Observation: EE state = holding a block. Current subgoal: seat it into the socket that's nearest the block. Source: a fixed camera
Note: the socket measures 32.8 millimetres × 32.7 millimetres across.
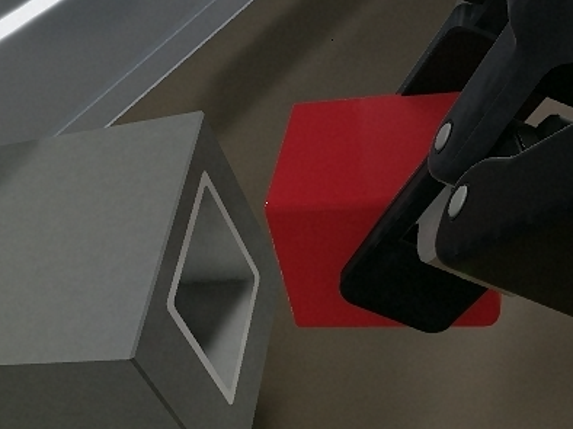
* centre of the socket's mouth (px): (218, 289)
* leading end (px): (295, 215)
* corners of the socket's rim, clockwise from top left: (205, 182), (255, 277), (230, 393), (172, 304)
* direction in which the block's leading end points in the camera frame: [-0.92, 0.00, 0.39]
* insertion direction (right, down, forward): [-0.89, 0.05, 0.46]
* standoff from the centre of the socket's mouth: 21.9 mm
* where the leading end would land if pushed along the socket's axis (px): (194, 227)

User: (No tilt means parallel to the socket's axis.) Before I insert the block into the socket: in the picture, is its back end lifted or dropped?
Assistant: Dropped

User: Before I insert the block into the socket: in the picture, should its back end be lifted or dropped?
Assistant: Lifted

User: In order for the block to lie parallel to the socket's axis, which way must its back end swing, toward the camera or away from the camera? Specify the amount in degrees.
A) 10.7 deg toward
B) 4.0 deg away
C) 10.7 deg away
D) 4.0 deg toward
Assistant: D

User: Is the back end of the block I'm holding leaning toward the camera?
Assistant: No.

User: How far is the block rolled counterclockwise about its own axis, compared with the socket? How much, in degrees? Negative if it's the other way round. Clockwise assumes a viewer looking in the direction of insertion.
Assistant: -6.5

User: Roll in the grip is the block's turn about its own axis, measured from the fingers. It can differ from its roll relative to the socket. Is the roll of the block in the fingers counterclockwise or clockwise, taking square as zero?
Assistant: clockwise

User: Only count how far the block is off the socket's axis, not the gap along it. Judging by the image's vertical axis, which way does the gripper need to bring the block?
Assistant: Down

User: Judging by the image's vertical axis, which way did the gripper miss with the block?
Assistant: Up

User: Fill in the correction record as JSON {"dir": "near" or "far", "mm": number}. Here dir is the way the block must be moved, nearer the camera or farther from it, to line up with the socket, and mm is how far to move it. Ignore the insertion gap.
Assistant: {"dir": "far", "mm": 9.5}

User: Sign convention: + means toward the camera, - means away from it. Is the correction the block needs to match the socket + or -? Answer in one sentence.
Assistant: The correction is -.
